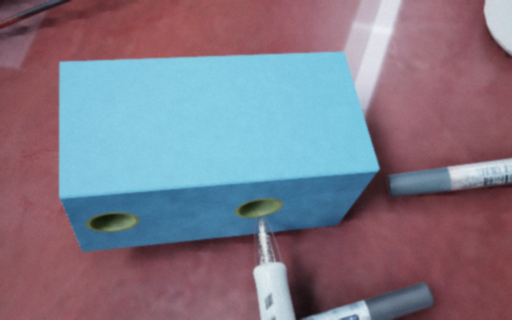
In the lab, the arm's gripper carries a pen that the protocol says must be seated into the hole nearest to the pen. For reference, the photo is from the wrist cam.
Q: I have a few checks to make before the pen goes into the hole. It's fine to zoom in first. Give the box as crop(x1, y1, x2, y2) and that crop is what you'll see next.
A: crop(180, 140, 360, 320)
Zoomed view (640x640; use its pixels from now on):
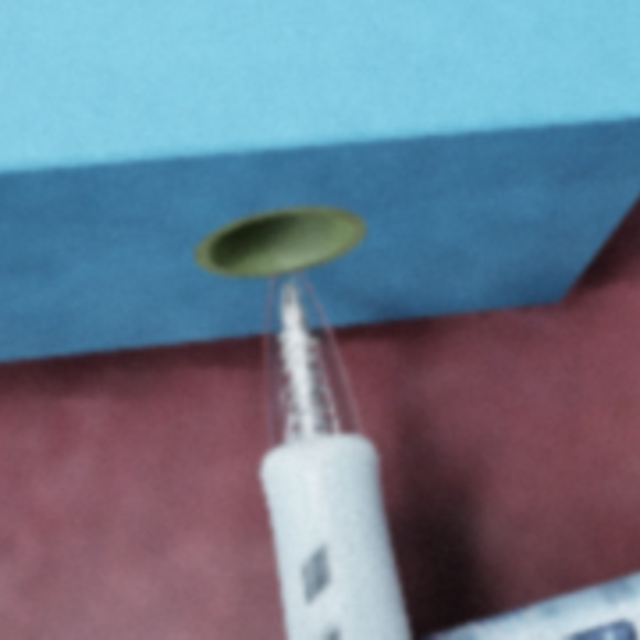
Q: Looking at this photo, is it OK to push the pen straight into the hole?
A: No. Swing the pen's tail end 2.1° to the near side, pivoting on its leading end. Shift the pen 4.6 mm to the near side. Then push it straight in.
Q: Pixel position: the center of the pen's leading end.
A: (286,272)
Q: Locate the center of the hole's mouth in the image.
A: (280,243)
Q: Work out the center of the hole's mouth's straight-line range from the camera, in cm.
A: 17.8 cm
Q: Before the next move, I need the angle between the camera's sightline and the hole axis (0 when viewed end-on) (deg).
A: 68.3°
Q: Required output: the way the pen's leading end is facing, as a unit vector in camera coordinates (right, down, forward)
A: [-0.16, -0.89, 0.42]
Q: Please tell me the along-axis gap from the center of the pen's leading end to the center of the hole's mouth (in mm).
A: 1.2 mm
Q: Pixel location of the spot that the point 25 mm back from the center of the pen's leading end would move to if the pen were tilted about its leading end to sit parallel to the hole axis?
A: (333,531)
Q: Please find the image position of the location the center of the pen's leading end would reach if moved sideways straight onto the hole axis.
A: (283,255)
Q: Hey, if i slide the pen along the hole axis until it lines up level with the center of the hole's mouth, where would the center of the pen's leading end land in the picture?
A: (284,260)
